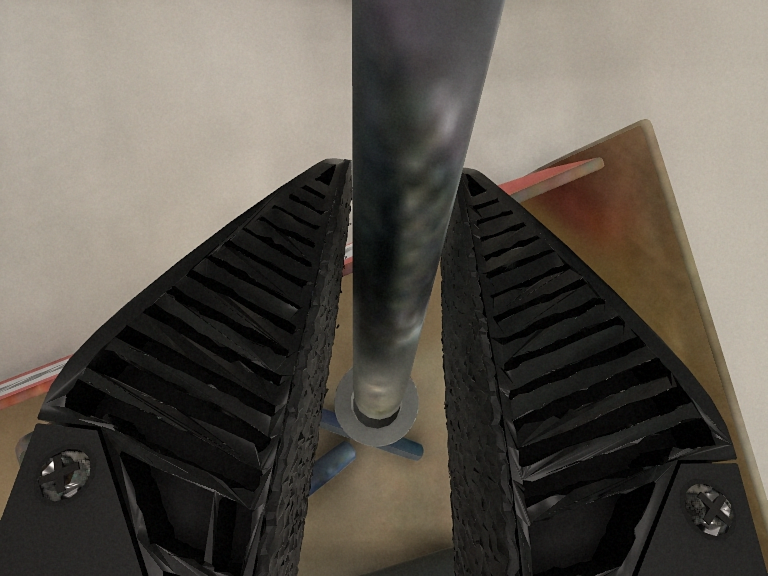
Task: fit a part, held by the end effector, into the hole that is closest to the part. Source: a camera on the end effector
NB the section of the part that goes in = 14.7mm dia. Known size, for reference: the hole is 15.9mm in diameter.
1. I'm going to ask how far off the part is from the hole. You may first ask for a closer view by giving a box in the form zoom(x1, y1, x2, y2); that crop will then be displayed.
zoom(260, 290, 470, 500)
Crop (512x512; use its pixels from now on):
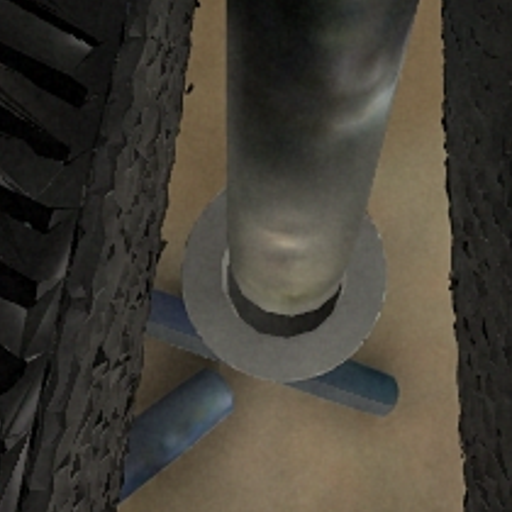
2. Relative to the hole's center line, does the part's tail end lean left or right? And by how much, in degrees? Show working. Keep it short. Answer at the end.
Leading end at (287, 262)
50 mm back along its center line: (317, 18)
If it were straight, that would be at (287, 208)
The difference has a component of 30.5 px right
At about 13.37 px/mm, that's 30.5 / 13.37 = 2.3 mm
Its tail end leans asin(2.3 / 50) = 3° that way, so its leading end points left
Final answer: 3° right
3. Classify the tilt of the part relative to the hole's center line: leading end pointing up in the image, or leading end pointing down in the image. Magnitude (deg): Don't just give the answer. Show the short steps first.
Leading end at (287, 262)
50 mm back along its center line: (317, 18)
If it were straight, that would be at (287, 208)
The difference has a component of 196.6 px up in the image
At about 13.13 px/mm, that's 196.6 / 13.13 = 15.0 mm
Its tail end leans asin(15.0 / 50) = 17° that way, so its leading end points down in the image
Final answer: 17° down
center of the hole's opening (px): (284, 271)
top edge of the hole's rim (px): (284, 207)
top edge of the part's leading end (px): (287, 208)
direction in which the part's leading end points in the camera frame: [-0.06, 0.59, 0.81]
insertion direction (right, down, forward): [-0.01, 0.32, 0.95]
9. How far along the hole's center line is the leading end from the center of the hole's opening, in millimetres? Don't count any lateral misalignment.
Unclear from nearly end-on: about 8 to 22 mm. A look from the side would help.
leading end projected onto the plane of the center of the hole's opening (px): (287, 268)
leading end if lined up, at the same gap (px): (284, 265)
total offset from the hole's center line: 0.6 mm
